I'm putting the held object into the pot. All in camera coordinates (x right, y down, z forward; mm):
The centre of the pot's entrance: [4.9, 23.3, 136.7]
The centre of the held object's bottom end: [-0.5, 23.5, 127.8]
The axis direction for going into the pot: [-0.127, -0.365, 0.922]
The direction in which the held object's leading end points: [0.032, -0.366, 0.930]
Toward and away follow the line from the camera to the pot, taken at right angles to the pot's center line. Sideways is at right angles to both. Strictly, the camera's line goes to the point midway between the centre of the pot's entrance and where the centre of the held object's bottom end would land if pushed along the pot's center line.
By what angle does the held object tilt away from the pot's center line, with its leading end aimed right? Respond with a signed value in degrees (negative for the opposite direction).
9
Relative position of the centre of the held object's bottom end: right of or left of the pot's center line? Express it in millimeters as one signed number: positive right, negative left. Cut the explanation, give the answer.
-5.6
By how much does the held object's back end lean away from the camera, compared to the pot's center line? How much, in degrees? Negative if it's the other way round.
-2
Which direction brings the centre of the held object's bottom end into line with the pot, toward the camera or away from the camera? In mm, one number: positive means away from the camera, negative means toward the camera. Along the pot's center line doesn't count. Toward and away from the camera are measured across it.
4.4
